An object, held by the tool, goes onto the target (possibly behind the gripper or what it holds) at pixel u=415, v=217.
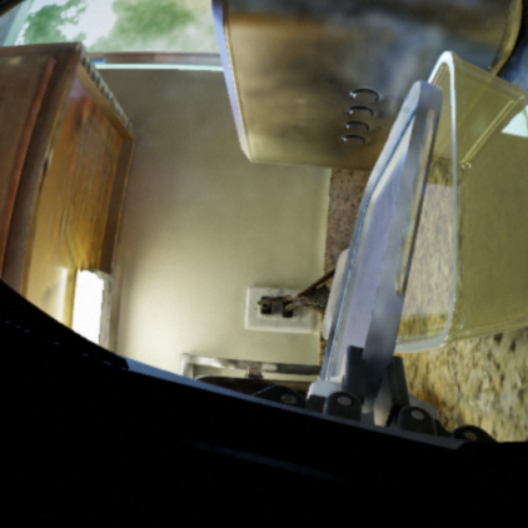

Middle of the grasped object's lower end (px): [378, 264]
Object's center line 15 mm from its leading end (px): [354, 257]
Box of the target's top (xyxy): [388, 28, 456, 355]
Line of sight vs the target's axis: 78°
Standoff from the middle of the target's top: 22.1 mm
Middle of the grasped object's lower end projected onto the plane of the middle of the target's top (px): [414, 266]
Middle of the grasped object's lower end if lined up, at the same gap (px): [380, 214]
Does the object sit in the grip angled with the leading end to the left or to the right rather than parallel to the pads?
Right
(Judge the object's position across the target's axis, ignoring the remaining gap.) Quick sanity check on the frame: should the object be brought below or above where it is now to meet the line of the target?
Above
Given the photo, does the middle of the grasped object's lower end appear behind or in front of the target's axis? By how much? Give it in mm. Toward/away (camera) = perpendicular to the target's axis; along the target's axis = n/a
Hard to tell from this view: probably between 20.0 mm in front and 5.0 mm in front. I'd look again from closer, or from another side.
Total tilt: 11°
